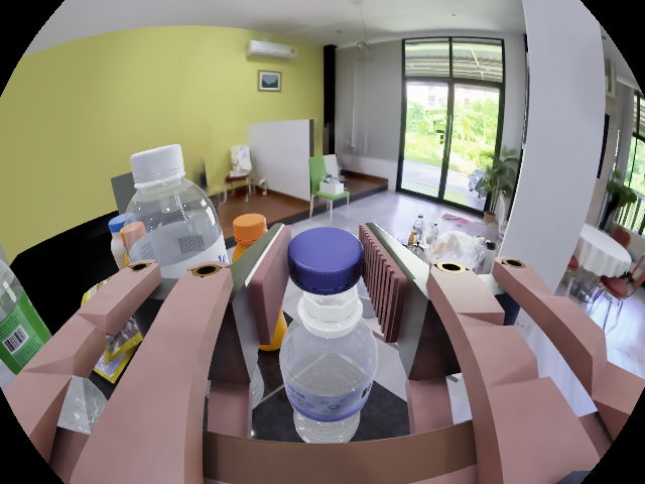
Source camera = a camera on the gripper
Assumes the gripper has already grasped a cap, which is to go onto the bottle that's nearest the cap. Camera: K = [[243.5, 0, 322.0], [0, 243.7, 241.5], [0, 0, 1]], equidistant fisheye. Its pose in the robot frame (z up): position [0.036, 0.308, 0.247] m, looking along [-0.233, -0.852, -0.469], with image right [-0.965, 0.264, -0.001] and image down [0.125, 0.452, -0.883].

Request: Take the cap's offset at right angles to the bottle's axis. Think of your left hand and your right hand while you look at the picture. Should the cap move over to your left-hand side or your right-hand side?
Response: It should move over to the right-hand side.
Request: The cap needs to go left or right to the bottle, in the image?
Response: Right
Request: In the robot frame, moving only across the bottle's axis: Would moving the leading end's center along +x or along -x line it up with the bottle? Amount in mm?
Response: 2.4 mm -x
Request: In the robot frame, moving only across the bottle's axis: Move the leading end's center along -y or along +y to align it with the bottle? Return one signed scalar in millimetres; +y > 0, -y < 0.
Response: 0.9
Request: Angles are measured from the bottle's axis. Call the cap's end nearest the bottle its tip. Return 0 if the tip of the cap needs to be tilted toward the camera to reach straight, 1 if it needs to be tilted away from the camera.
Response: 0
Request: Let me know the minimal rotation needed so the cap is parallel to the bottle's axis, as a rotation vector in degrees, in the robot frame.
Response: [7, -2, 0]
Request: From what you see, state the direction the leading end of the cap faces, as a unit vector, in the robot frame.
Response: [-0.04, -0.12, -0.99]
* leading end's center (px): (325, 268)
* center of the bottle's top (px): (330, 289)
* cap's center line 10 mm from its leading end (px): (325, 249)
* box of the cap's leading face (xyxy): [288, 246, 361, 295]
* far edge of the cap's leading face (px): (325, 246)
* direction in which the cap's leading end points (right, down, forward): [0.01, 0.81, 0.58]
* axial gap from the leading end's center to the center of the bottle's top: 11.7 mm
